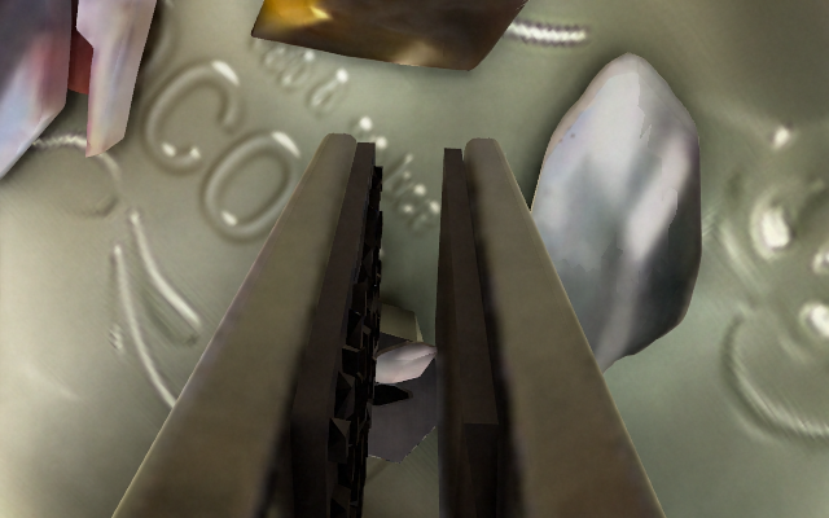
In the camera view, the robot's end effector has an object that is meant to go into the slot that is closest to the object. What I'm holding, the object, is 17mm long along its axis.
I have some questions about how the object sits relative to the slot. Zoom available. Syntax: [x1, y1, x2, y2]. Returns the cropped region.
[300, 310, 440, 450]
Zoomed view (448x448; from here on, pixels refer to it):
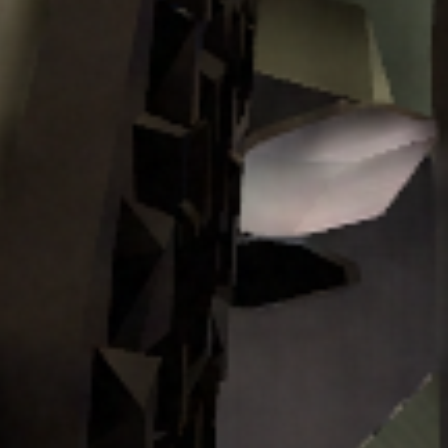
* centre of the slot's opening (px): x=261, y=271
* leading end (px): x=291, y=215
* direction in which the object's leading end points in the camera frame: [-0.16, 0.34, 0.93]
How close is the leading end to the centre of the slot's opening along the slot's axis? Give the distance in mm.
Hard to tell from nearly end-on: probably 0 to 9 mm. A side view would settle it.
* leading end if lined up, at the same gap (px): x=261, y=271
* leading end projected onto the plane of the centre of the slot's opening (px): x=291, y=216
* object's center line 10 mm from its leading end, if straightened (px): x=301, y=206
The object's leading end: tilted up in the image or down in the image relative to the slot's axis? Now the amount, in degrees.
9° down
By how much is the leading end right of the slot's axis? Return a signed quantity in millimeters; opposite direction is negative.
1.2
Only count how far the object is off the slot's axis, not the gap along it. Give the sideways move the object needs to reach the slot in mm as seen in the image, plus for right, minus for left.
-1.2 mm
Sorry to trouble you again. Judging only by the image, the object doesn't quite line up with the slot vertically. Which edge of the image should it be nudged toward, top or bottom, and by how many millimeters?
Bottom, 2.3 mm
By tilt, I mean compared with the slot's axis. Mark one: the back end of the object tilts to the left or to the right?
right
